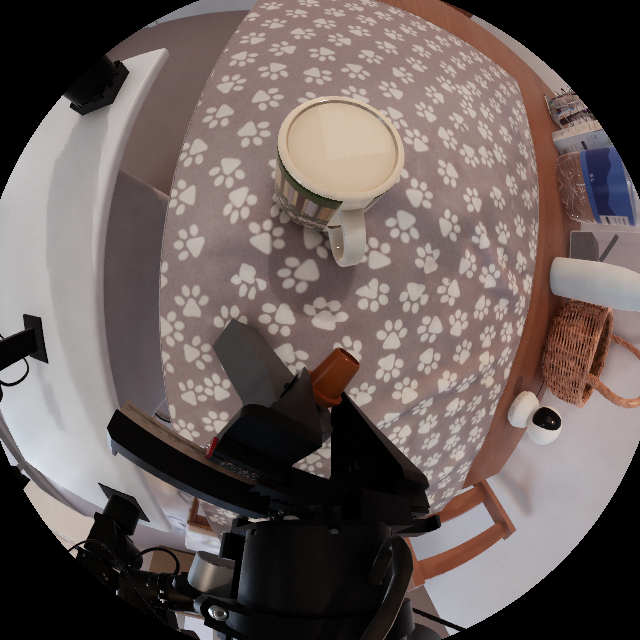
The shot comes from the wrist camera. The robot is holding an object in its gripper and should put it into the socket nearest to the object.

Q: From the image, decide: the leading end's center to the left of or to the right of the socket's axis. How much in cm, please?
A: 0.31 cm right

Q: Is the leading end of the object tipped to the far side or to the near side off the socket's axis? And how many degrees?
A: 5.6 deg to the far side

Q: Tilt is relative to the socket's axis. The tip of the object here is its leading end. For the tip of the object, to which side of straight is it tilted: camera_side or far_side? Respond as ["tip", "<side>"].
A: ["tip", "far_side"]

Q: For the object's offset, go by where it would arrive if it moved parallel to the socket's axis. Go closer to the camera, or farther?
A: Closer.

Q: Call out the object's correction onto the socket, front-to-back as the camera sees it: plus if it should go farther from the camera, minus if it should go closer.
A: -3.5 mm

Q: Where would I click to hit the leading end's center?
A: (317,393)

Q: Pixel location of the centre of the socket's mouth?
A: (303,400)

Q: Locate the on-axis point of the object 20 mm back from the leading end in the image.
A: (336,371)

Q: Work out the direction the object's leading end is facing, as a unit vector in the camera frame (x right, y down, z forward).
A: [-0.61, 0.78, 0.16]

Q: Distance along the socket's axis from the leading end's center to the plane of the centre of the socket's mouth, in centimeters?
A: 0.85 cm

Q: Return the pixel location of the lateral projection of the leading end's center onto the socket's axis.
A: (312,391)

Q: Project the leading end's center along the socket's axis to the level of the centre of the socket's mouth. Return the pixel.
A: (308,402)
